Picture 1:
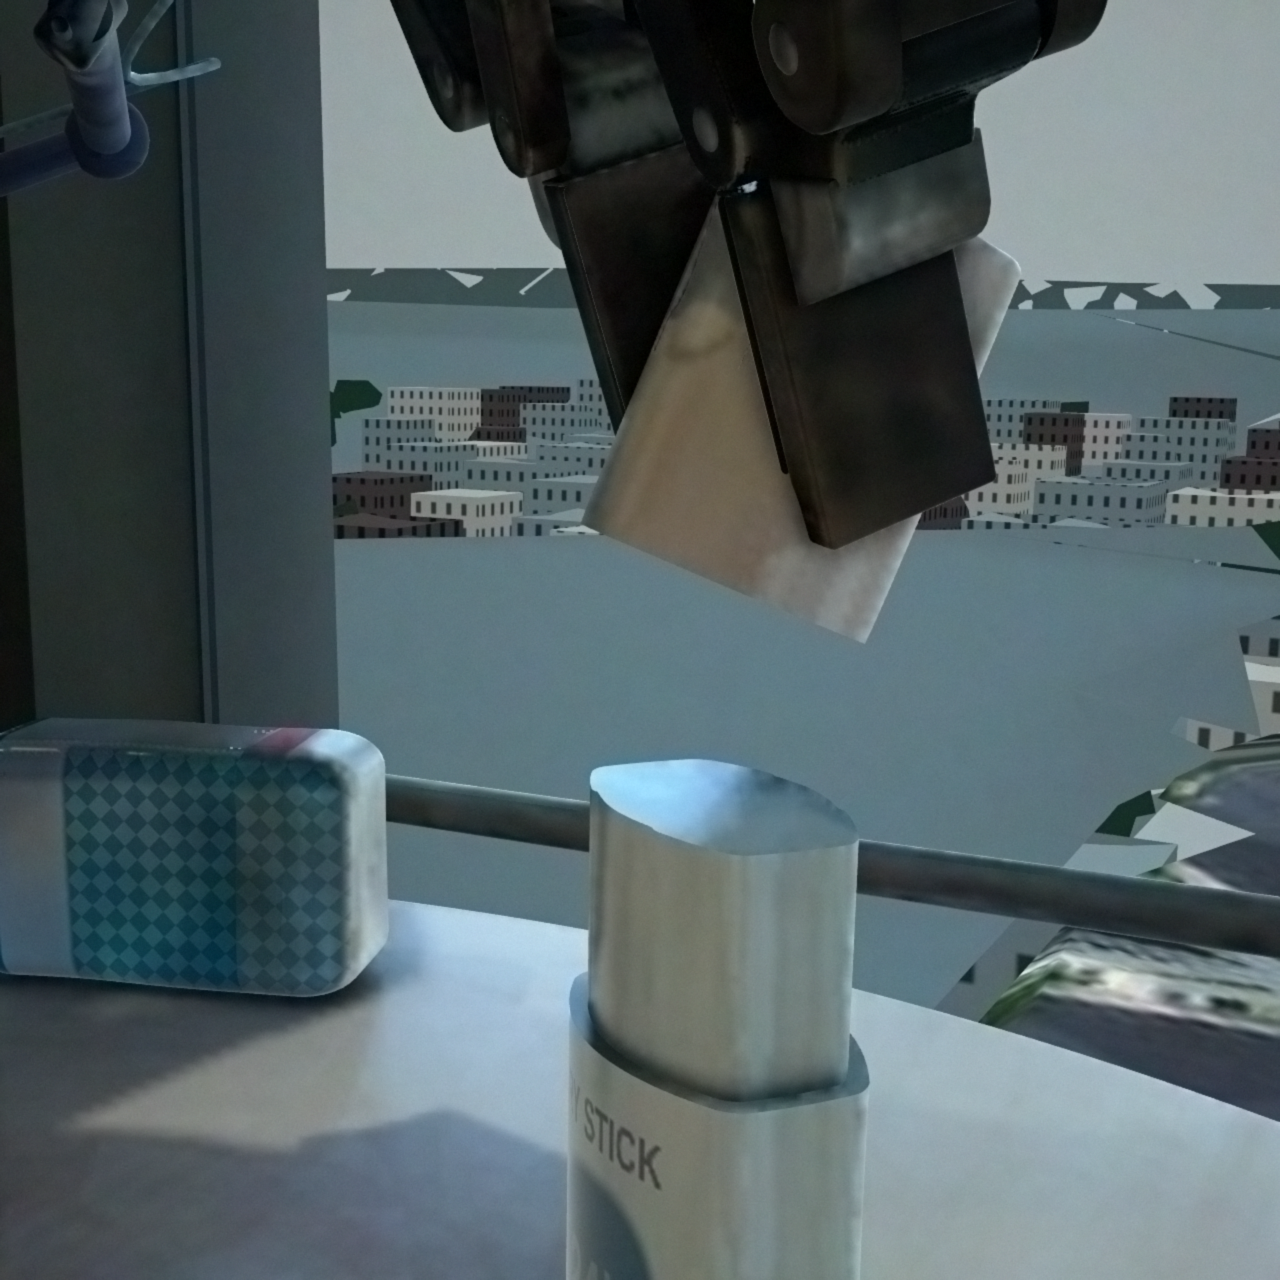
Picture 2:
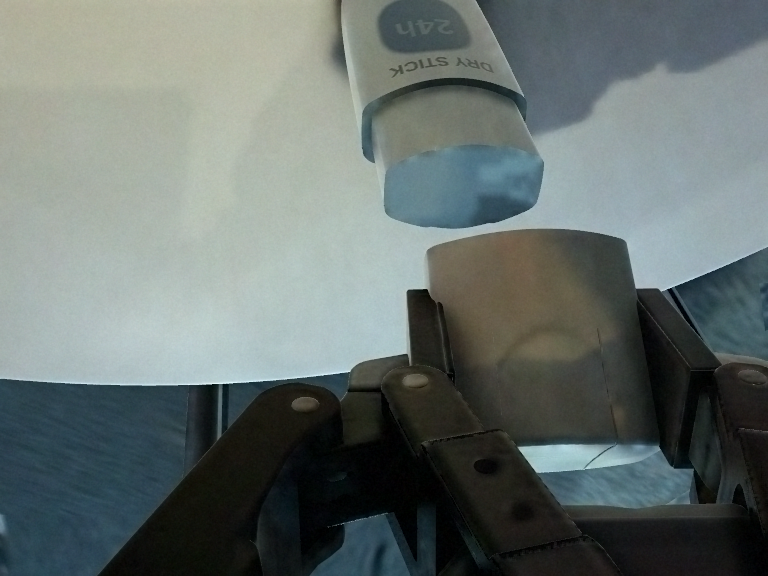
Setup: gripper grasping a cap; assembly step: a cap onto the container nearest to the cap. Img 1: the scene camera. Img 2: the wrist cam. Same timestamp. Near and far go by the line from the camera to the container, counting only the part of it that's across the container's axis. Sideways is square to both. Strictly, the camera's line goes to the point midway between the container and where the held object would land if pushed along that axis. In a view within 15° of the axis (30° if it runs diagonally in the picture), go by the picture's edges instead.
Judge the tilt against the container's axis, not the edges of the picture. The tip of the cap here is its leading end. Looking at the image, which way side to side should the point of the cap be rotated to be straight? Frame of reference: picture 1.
Right
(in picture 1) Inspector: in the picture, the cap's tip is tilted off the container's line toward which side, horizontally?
Left
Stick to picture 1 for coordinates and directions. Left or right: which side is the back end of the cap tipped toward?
Right
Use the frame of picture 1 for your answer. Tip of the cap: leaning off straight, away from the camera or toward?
Toward
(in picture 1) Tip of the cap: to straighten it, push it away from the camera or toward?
Away
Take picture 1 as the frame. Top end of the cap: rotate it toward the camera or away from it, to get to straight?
Toward
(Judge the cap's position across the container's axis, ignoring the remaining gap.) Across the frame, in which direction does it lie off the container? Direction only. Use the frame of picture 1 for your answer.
left
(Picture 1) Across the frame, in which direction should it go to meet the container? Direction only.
right
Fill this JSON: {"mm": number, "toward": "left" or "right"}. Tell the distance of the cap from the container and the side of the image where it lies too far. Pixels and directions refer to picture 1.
{"mm": 1, "toward": "left"}
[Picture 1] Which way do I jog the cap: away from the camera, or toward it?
toward
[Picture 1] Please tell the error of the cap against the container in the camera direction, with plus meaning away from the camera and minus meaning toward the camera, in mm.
+9 mm
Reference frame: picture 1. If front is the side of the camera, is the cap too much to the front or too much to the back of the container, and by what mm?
Too much to the back, 9 mm.
